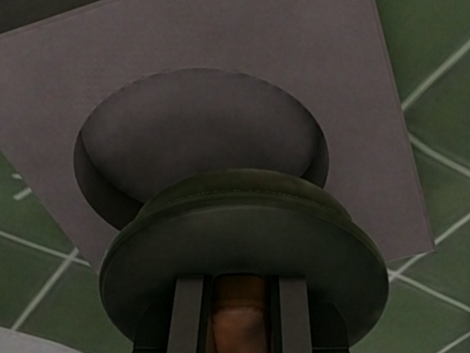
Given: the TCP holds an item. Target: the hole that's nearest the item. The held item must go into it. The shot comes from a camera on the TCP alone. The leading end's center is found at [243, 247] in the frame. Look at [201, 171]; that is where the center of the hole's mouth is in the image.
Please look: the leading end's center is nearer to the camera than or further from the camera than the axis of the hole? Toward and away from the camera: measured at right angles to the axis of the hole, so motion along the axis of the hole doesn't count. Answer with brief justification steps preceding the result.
Leading end at [243, 247], hole at [201, 171]
Gap along the axis ≈ 27.9 mm
Pushed straight in, it lands at [239, 159]
Its miss has a component of 11.9 px nearer to the camera
Scale that way ≈ 2.95 px/mm
Offset = 11.9 / 2.95 = 4.0 mm
Answer: nearer

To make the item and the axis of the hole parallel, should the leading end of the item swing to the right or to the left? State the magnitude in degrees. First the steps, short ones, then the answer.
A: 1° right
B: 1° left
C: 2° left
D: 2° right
Leading end at [243, 247]
20 mm back along its center line: [242, 326]
If it were straight, that would be at [246, 325]
The difference has a component of 4.2 px to the left
At about 5.06 px/mm, that's 4.2 / 5.06 = 0.8 mm
Its tail end leans asin(0.8 / 20) = 2° that way, so its leading end points to the right
Answer: C

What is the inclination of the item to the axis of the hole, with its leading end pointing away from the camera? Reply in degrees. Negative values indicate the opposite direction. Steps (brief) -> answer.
If it were straight, the item would be seen about 50° from end-on
It's seen about 51° from end-on
Its tail end leans 51 - 50 = 1° further from the camera, so its leading end points nearer to the camera
Answer: -1

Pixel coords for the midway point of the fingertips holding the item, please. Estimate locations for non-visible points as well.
[242, 332]

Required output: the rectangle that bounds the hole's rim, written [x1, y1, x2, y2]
[73, 68, 329, 252]

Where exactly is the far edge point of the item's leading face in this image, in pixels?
[242, 312]

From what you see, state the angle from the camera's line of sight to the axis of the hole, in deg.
44°

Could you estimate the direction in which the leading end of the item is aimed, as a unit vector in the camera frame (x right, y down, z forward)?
[0.02, -0.71, 0.70]
